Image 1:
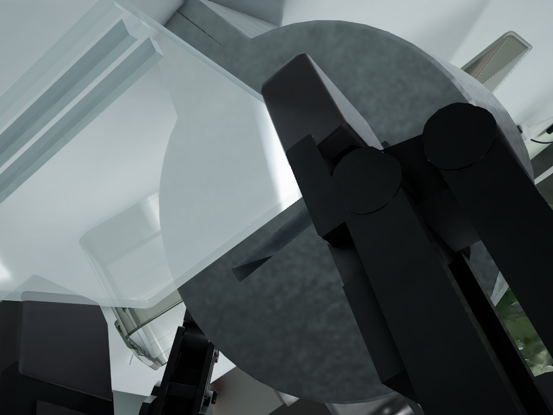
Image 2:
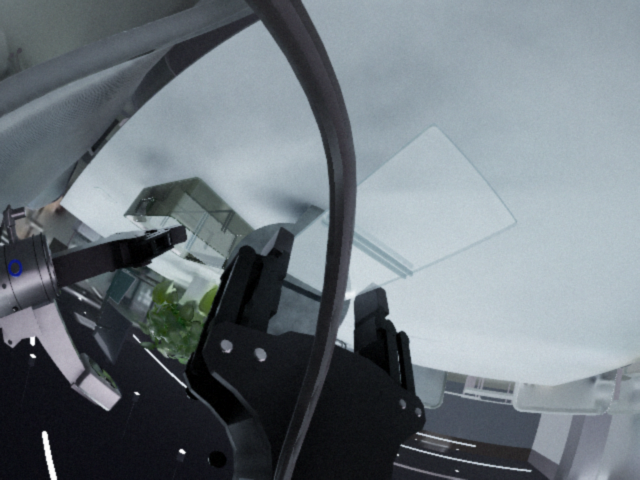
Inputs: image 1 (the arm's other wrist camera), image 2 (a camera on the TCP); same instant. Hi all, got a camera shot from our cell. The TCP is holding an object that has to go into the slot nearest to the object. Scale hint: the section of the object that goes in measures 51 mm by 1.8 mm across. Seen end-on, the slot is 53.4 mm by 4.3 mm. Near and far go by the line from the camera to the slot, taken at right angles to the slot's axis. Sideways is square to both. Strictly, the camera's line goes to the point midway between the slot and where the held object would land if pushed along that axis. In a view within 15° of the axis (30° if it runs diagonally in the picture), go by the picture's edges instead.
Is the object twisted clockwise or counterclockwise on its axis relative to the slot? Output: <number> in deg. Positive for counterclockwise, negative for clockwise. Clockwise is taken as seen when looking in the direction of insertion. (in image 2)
-1
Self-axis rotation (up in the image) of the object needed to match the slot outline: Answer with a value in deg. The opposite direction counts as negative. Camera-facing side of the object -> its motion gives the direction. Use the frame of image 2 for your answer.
-1
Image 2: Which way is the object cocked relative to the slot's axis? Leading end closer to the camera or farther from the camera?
closer
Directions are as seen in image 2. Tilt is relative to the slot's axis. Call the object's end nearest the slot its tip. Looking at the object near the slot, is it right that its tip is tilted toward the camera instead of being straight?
Yes
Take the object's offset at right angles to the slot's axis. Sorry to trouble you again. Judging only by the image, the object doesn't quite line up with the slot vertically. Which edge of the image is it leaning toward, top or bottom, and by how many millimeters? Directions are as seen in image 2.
Bottom, 3 mm
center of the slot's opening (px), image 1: (307, 216)
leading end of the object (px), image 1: (241, 236)
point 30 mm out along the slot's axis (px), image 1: (241, 232)
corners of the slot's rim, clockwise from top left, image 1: (230, 269), (385, 139), (397, 154), (239, 282)
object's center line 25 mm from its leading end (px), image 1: (158, 213)
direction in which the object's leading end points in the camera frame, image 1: [0.47, 0.18, 0.86]
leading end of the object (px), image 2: (306, 282)
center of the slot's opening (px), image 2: (290, 286)
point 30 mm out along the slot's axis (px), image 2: (302, 279)
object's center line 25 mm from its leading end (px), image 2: (330, 268)
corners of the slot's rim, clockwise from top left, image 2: (256, 266), (325, 298), (323, 304), (253, 272)
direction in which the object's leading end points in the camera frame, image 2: [-0.54, 0.39, 0.75]
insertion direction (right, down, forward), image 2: [-0.33, 0.29, 0.90]
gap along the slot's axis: 34 mm
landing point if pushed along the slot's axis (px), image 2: (291, 289)
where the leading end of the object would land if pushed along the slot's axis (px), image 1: (316, 218)
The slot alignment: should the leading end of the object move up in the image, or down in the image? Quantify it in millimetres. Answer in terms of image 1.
1 mm up
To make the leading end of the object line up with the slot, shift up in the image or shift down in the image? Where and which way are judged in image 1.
up
